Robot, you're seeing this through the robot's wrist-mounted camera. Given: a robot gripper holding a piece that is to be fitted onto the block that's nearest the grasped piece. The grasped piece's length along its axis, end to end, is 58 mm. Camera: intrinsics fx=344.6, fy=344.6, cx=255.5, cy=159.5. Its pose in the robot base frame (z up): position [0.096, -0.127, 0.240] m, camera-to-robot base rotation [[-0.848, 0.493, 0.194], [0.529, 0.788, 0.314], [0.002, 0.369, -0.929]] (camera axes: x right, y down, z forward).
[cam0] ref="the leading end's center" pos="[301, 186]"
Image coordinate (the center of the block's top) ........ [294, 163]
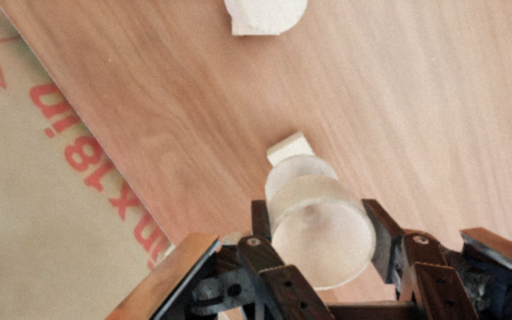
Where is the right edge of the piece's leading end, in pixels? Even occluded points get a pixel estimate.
[336, 177]

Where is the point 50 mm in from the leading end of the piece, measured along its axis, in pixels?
[318, 237]

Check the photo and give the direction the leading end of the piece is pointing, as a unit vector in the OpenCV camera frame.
[-0.03, -0.37, 0.93]

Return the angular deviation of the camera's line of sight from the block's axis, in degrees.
23°

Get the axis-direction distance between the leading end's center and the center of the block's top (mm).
46 mm

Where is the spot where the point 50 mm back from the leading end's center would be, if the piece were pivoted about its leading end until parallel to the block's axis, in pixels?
[315, 237]

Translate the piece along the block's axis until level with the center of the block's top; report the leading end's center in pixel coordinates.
[292, 157]

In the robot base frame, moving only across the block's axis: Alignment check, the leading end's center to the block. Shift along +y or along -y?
+y

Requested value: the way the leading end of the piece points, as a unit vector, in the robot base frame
[0.02, -0.01, -1.00]

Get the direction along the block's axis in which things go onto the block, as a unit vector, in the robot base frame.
[0.00, 0.00, -1.00]

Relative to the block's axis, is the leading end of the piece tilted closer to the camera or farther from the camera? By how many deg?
0°

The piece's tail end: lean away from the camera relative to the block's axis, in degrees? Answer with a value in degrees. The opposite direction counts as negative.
0

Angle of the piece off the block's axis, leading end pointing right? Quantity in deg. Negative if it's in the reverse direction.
-1

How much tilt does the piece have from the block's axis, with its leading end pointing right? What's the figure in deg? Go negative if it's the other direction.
-1

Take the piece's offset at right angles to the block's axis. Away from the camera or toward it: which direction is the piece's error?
Toward the camera.

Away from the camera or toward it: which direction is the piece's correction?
Away from the camera.

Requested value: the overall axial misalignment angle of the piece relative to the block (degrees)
2°

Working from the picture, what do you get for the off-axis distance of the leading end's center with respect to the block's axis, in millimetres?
5 mm
